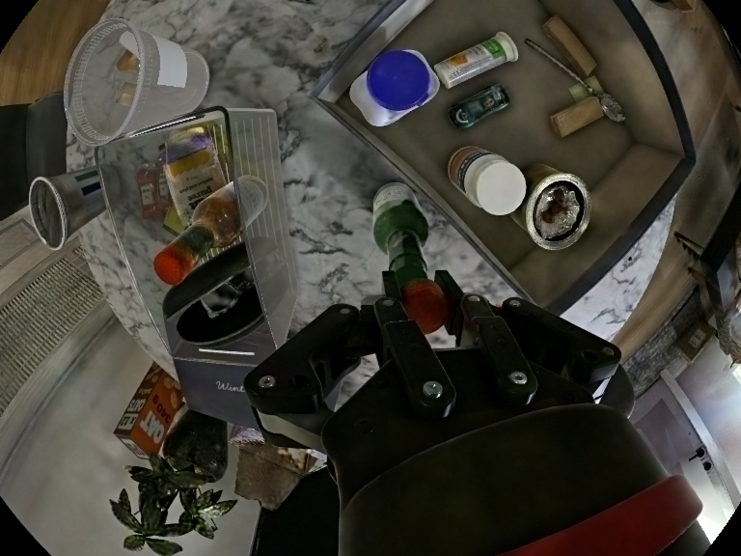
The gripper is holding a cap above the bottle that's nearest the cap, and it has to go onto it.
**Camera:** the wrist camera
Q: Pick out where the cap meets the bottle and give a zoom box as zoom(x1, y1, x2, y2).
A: zoom(360, 240, 470, 350)
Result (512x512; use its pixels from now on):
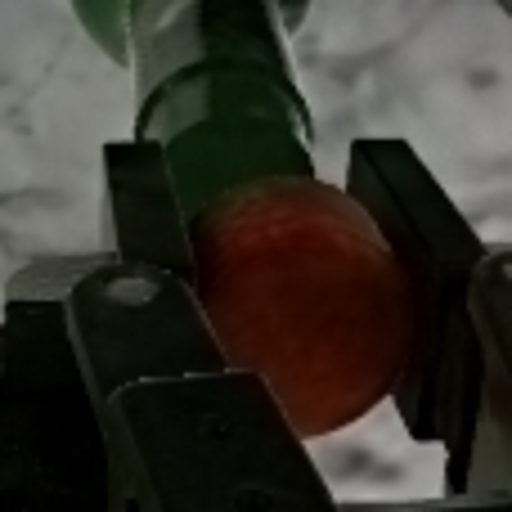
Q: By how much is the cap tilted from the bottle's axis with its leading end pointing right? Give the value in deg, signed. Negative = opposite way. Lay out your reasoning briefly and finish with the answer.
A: Leading end at (276, 278)
10 mm back along its center line: (293, 319)
If it were straight, that would be at (286, 330)
The difference has a component of 8.9 px right
At about 9.2 px/mm, that's 8.9 / 9.2 = 1.0 mm
Its rear end leans asin(1.0 / 10) = 6° that way, so its leading end points left
Answer: -6
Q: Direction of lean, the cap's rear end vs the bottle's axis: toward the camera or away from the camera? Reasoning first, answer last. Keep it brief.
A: If it were straight, the cap would be seen about 36° from end-on
It's seen about 30° from end-on
Its rear end leans 36 - 30 = 6° toward the camera, so its leading end points away from the camera
Answer: toward
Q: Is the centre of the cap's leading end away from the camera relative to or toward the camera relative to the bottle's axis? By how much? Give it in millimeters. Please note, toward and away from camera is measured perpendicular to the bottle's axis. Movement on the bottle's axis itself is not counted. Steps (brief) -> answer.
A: Leading end at (276, 278), bottle at (232, 189)
Gap along the axis ≈ 27.5 mm
Pushed straight on, it lands at (251, 158)
Its miss has a component of 27.2 px toward the camera
Scale that way ≈ 6.48 px/mm
Offset = 27.2 / 6.48 = 4.2 mm
Answer: 4.2 mm toward
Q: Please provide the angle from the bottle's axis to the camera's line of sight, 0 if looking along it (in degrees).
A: 32
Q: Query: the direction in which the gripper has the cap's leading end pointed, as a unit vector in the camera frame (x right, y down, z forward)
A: [-0.05, -0.39, 0.92]
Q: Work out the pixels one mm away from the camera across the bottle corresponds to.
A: 6.4
